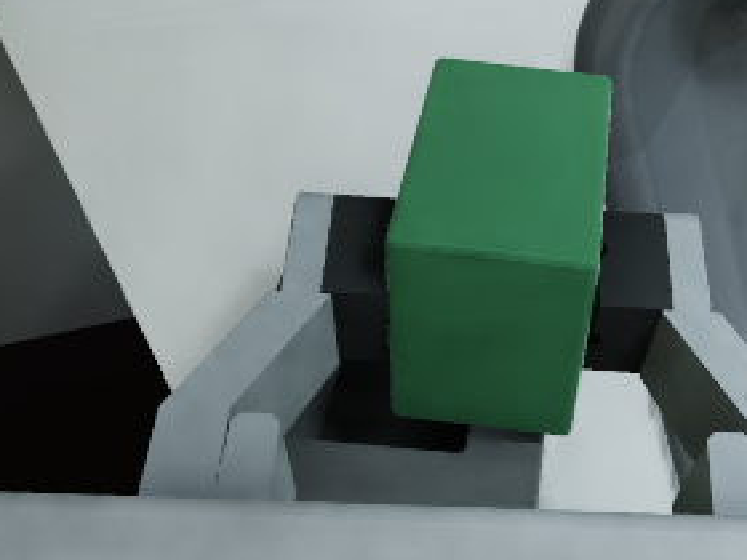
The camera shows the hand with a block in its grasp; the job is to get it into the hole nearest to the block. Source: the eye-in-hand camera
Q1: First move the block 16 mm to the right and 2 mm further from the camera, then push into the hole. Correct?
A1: No. That move goes the wrong way. Tilt the block's tail end 3 degrees to the left, pivoting on its leading end. Move the block 16 mm to the left and 2 mm further from the camera. Then push it straight in.

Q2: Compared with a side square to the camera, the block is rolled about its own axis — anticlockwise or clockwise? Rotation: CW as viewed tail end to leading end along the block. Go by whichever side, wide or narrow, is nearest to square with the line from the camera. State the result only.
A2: clockwise

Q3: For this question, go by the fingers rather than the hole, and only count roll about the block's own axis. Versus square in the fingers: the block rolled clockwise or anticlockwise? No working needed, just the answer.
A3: clockwise

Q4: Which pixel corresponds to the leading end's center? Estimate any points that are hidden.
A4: [496, 326]

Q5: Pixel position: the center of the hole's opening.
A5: [396, 337]

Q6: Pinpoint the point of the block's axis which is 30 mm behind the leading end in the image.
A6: [506, 187]

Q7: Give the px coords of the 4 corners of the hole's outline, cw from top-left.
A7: [338, 241], [498, 254], [464, 453], [275, 436]

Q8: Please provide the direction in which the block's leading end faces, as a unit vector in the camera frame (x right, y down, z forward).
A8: [-0.07, 0.72, 0.69]

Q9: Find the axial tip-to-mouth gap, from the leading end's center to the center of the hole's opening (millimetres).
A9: 4 mm

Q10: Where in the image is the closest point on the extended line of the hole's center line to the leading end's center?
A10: [394, 323]

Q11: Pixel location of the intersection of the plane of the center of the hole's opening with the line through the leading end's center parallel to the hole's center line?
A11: [496, 341]

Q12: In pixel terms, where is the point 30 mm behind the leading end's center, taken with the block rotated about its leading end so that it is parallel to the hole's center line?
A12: [494, 186]
